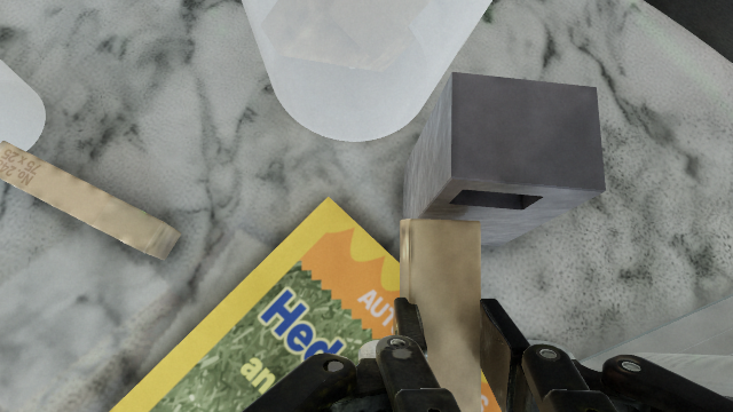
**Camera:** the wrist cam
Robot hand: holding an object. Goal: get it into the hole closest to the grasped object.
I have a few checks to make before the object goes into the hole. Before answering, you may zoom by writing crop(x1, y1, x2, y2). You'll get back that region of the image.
crop(310, 132, 590, 412)
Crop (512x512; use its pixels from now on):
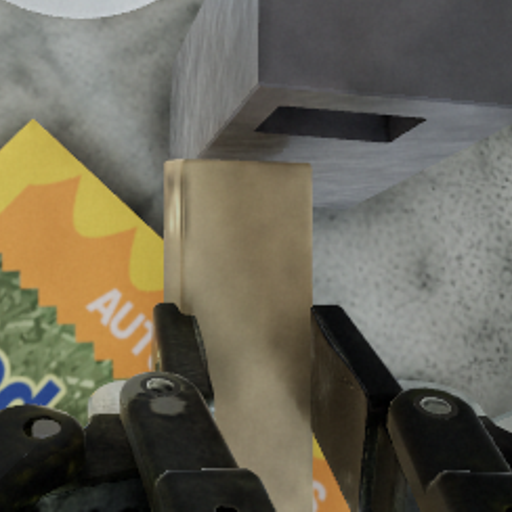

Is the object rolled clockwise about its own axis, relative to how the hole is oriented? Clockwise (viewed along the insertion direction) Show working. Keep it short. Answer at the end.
Across its leading end, its midline runs from [172, 159] to [297, 163]
Matched to the hole, that would run from [171, 159] to [299, 163]
So it's rolled about 4° clockwise
Answer: Yes

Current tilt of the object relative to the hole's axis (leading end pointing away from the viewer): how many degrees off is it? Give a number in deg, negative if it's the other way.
-14

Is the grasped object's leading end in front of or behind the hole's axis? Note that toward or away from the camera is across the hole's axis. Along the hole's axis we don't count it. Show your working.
Leading end at [235, 161], hole at [337, 125]
Gap along the axis ≈ 4.7 mm
Pushed straight in, it lands at [236, 138]
Its miss has a component of 12.8 px away from the viewer
Scale that way ≈ 1.52 px/mm
Offset = 12.8 / 1.52 = 8.4 mm
Answer: Behind

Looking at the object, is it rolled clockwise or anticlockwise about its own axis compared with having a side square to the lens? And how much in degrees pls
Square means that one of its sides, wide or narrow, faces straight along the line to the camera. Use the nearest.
17 degrees clockwise

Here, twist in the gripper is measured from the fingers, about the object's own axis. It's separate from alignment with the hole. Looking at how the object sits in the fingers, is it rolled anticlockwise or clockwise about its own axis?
Clockwise

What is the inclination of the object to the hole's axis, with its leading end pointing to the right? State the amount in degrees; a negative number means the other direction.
+1
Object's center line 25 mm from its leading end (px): [233, 290]
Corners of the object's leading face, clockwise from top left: [163, 160], [181, 158], [313, 162], [283, 163]
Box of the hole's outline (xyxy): [253, 105, 428, 143]
